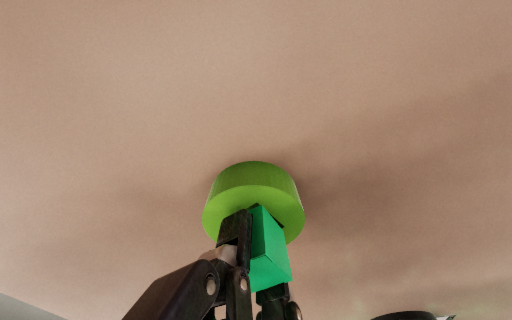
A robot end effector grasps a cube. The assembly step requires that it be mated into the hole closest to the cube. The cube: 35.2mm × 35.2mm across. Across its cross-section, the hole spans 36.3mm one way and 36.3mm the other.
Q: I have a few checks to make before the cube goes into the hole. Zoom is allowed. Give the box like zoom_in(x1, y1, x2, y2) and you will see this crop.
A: zoom_in(210, 170, 330, 290)
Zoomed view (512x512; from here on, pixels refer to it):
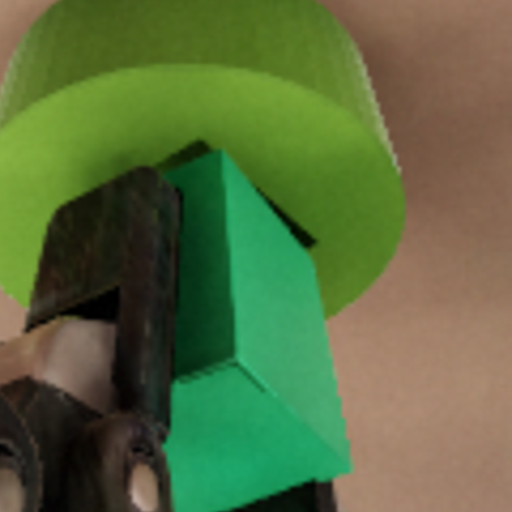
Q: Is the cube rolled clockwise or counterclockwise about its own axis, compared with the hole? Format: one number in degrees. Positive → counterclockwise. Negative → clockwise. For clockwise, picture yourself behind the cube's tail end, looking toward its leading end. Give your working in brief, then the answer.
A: Across its leading end, its midline runs from (106, 274) to (270, 206)
Matched to the hole, that would run from (115, 281) to (263, 198)
So it's rolled about 8° clockwise
Answer: -8
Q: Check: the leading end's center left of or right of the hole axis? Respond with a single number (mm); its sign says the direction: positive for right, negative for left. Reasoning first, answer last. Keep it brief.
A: Leading end at (186, 241), hole at (185, 235)
Gap along the axis ≈ 2.6 mm
Pushed straight in, it lands at (186, 229)
Its miss has a component of 0.2 px right
Scale that way ≈ 5.32 px/mm
Offset = 0.2 / 5.32 = 0.0 mm
Answer: 0.0
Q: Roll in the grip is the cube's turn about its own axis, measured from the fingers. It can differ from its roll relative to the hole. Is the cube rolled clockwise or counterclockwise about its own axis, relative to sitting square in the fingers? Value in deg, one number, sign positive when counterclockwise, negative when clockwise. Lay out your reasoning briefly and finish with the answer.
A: Across its leading end, its midline runs from (106, 274) to (270, 206)
Square in the fingers, that would run from (113, 280) to (264, 199)
So it's rolled about 7° clockwise
Answer: -7
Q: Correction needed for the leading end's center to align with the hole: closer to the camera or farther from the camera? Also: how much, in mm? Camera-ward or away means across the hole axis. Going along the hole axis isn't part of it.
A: farther, 1.7 mm
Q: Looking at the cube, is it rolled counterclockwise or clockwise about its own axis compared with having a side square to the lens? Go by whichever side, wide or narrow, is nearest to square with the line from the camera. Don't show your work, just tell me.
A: counterclockwise
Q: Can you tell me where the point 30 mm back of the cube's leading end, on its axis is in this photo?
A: (188, 417)
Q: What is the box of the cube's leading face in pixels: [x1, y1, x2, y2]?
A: [50, 145, 313, 320]
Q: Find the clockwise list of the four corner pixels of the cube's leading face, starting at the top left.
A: (50, 222), (221, 145), (313, 259), (156, 320)
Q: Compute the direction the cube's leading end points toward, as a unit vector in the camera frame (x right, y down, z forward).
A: [-0.03, -0.51, 0.86]
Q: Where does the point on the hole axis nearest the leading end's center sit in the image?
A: (185, 247)
